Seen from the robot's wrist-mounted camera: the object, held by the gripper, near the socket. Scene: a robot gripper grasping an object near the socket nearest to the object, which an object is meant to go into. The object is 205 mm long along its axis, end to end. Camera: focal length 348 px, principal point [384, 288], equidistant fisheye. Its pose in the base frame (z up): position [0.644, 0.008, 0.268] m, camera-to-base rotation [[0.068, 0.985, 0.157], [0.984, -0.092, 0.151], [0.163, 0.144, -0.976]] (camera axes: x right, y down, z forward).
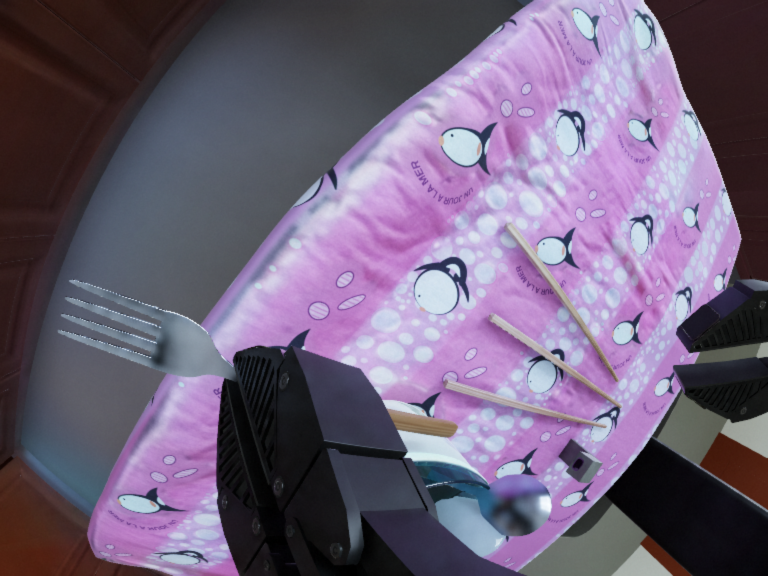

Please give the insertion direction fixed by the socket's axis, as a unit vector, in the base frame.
[0.57, 0.79, -0.22]
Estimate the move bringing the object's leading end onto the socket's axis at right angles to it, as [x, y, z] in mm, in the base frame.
[0.8, -1.1, -1.8]
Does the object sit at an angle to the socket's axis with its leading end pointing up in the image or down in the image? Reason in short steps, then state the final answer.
Leading end at [453, 430]
50 mm back along its center line: [393, 418]
If it were straight, that would be at [389, 408]
The difference has a component of 8.5 px down in the image
At about 1.91 px/mm, that's 8.5 / 1.91 = 4.5 mm
Its tail end leans asin(4.5 / 50) = 5° that way, so its leading end points up in the image
Answer: Up
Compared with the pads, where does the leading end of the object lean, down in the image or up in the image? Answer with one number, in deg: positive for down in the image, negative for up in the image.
0
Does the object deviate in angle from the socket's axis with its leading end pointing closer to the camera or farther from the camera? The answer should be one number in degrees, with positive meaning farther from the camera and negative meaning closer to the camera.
6
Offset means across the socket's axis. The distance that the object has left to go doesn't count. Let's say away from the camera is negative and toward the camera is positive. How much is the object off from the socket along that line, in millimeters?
+2.2 mm
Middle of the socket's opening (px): [577, 464]
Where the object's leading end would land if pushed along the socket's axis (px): [579, 464]
